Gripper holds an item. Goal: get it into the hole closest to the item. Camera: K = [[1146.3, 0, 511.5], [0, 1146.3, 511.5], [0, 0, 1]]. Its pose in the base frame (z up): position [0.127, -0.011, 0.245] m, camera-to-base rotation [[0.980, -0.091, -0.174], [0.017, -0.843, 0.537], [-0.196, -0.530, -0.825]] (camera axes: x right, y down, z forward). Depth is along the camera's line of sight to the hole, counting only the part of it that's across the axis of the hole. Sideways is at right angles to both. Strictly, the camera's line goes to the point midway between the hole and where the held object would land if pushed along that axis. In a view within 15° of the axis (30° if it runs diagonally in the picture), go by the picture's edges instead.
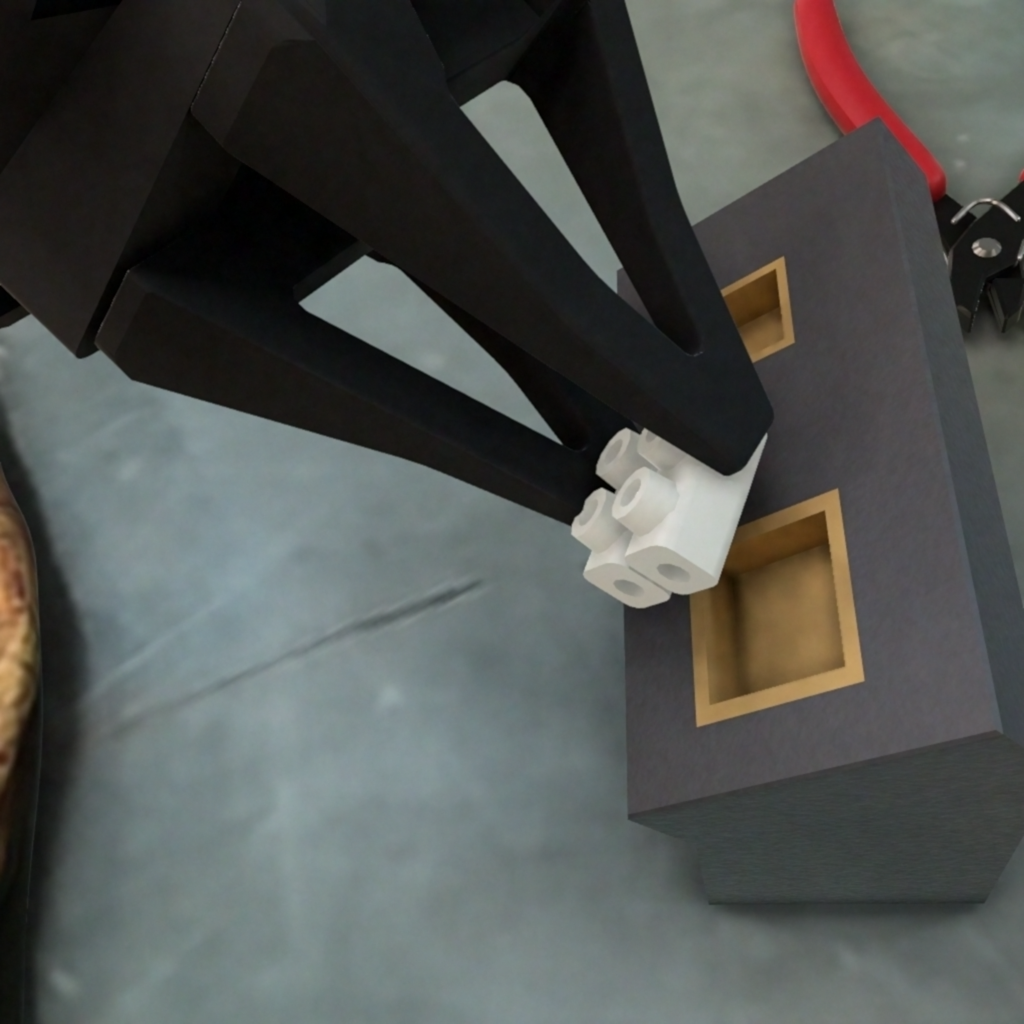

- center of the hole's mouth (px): [767, 607]
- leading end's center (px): [703, 524]
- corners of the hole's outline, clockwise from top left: [700, 557], [825, 509], [845, 666], [709, 705]
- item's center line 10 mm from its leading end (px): [647, 488]
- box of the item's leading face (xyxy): [636, 435, 773, 610]
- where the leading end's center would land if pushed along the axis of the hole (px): [766, 567]
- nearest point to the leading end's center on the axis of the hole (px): [702, 566]

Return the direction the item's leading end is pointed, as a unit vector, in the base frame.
[0.70, -0.26, -0.66]

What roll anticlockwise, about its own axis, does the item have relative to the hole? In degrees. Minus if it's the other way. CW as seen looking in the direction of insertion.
-16

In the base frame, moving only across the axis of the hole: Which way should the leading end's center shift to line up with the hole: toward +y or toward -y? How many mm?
-y, 6 mm

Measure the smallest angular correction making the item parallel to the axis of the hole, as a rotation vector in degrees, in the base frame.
[13, 14, 8]

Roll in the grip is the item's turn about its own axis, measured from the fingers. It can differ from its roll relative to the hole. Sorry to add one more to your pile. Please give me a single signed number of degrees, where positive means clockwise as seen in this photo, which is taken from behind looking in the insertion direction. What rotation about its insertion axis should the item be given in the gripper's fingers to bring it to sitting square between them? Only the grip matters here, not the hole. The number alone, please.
-15

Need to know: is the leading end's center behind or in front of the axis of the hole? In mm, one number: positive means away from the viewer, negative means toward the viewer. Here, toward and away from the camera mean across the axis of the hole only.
4

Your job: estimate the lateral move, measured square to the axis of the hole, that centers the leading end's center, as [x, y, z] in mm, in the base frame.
[-0.6, -6.4, -0.3]

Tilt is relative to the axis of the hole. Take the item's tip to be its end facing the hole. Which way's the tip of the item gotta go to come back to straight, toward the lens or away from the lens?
Away

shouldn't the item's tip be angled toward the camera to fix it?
no
